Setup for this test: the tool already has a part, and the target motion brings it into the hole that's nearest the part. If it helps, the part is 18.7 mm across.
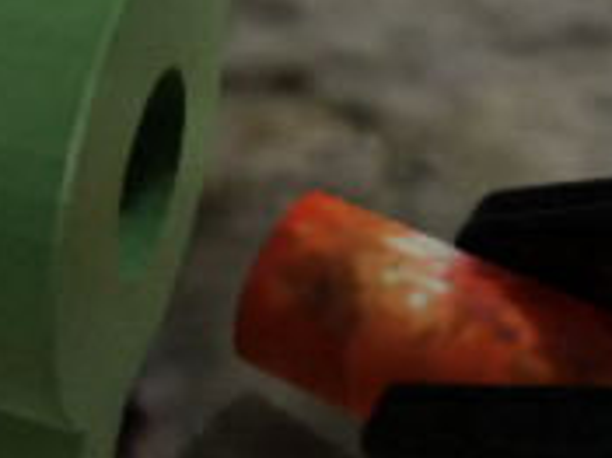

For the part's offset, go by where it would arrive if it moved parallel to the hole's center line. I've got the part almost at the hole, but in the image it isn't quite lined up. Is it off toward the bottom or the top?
bottom
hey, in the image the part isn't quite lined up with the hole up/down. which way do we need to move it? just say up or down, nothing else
up
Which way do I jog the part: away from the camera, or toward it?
toward
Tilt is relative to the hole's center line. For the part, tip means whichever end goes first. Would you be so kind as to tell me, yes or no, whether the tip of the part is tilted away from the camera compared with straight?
Yes
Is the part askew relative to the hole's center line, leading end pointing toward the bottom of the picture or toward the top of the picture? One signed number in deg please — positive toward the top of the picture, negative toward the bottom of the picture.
10
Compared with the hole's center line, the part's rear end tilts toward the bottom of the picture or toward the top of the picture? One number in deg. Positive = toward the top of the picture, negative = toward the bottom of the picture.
-10
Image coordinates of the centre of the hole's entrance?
(153, 174)
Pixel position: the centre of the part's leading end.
(283, 277)
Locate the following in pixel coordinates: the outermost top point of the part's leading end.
(320, 191)
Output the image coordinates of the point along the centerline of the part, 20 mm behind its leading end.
(480, 368)
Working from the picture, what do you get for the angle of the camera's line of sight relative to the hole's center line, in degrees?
77°
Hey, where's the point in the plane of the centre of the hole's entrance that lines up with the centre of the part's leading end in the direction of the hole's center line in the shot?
(161, 247)
